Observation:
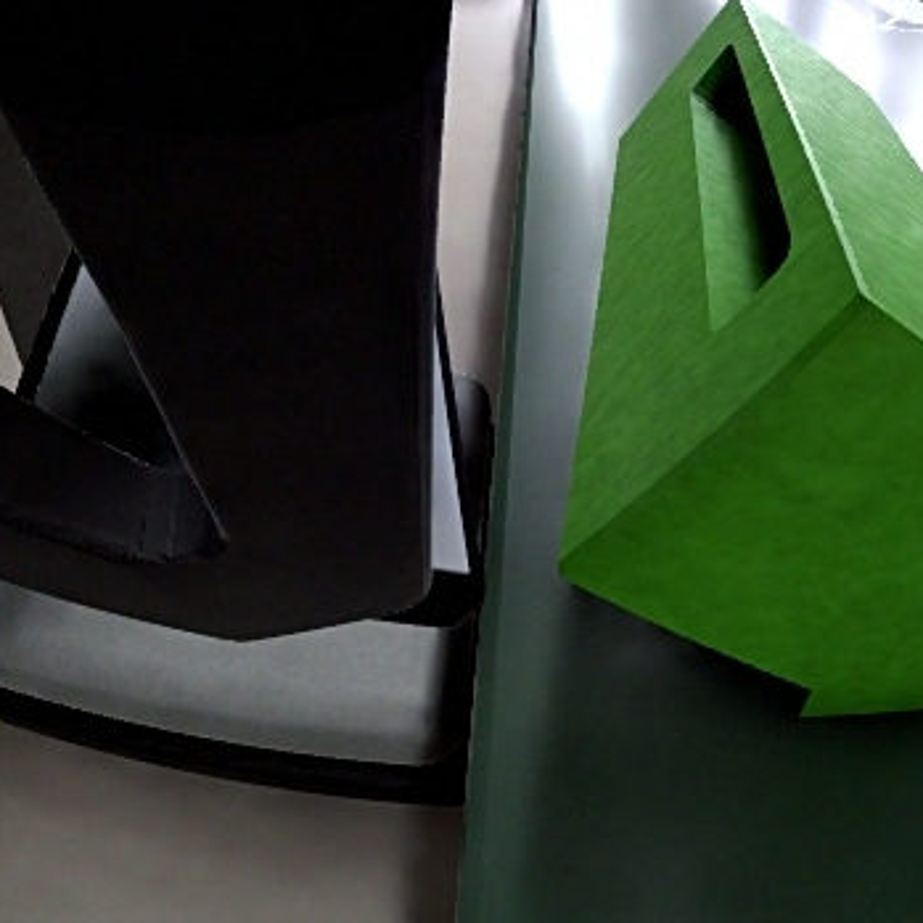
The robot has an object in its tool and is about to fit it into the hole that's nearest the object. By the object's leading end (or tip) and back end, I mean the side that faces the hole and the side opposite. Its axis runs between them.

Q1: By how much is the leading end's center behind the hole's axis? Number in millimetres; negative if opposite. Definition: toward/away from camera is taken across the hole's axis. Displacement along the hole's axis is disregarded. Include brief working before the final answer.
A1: Leading end at (439, 365), hole at (726, 146)
Gap along the axis ≈ 11.8 mm
Pushed straight in, it lands at (546, 430)
Its miss has a component of 8.5 px toward the viewer
Scale that way ≈ 3.18 px/mm
Offset = 8.5 / 3.18 = 2.7 mm
=> -2.7
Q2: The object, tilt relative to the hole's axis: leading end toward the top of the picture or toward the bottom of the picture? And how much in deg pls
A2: 14 degrees up
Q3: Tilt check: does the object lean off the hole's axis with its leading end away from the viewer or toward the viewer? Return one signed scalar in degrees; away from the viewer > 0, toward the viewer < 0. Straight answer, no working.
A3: +16
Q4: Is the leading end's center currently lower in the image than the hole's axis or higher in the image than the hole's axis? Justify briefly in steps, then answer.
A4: Leading end at (439, 365), hole at (726, 146)
Gap along the axis ≈ 11.8 mm
Pushed straight in, it lands at (546, 430)
Its miss has a component of 340.6 px toward the bottom of the picture
Scale that way ≈ 10.73 px/mm
Offset = 340.6 / 10.73 = 31.7 mm
=> lower
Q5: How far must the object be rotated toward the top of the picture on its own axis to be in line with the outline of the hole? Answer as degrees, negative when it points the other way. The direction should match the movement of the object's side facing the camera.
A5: -1
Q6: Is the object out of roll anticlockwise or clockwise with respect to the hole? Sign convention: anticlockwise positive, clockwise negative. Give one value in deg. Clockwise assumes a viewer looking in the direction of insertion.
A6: +1
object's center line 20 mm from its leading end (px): (223, 304)
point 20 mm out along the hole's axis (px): (556, 25)
